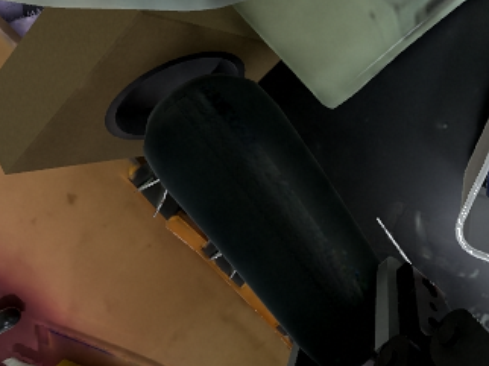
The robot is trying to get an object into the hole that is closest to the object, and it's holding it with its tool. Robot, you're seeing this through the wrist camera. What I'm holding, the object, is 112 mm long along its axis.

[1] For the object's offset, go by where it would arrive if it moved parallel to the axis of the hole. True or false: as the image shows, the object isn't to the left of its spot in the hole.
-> True
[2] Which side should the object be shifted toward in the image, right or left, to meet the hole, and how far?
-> Left, 2.7 mm
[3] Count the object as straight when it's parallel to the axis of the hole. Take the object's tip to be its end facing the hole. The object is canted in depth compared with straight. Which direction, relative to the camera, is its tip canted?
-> Away from the camera
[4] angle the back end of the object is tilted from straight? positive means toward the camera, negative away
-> +7°
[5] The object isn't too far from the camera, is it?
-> No, it isn't.
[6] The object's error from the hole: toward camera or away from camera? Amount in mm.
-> Toward camera, 8.0 mm.
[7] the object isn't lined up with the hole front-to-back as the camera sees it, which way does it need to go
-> back, away from the camera
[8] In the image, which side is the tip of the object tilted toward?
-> Left
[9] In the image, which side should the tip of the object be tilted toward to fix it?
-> Right
